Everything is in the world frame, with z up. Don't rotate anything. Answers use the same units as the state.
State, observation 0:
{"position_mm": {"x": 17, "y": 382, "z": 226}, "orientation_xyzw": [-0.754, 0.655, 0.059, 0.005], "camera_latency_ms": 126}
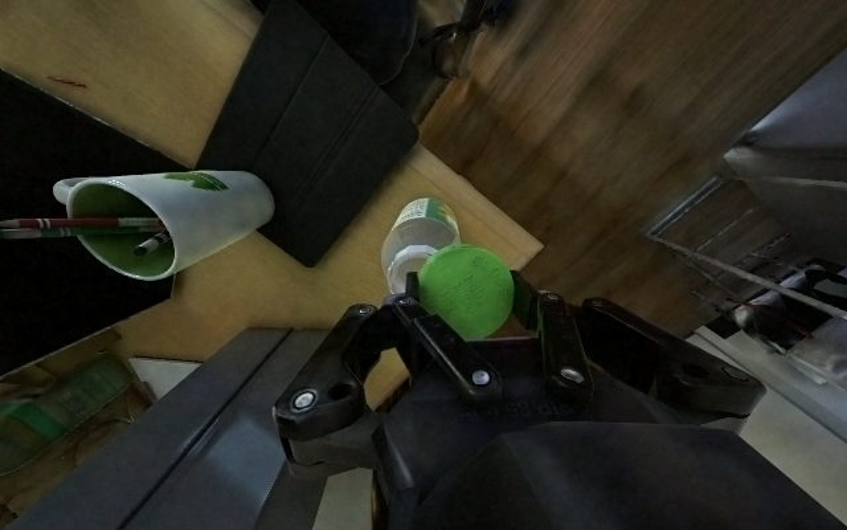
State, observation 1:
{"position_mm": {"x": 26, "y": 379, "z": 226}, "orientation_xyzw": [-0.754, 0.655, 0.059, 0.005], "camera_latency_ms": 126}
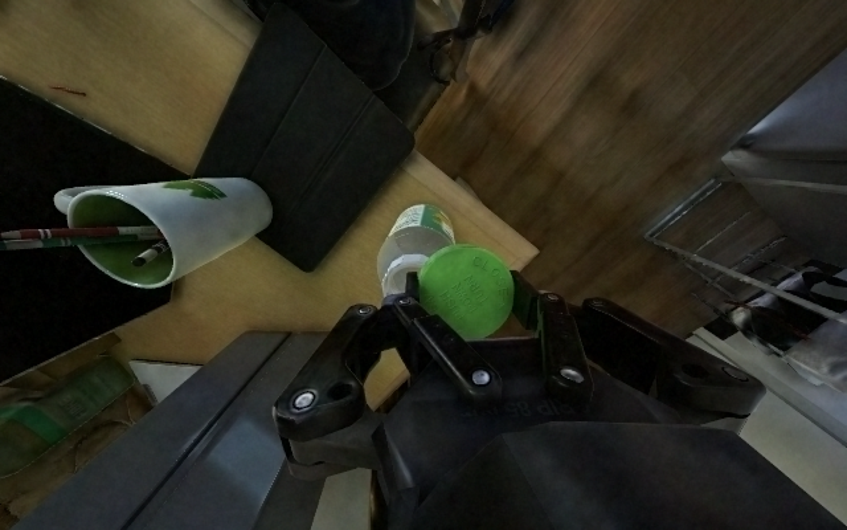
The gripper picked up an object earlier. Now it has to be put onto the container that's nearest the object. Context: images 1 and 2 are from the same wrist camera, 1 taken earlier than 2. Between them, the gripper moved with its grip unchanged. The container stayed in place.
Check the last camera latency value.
126 ms
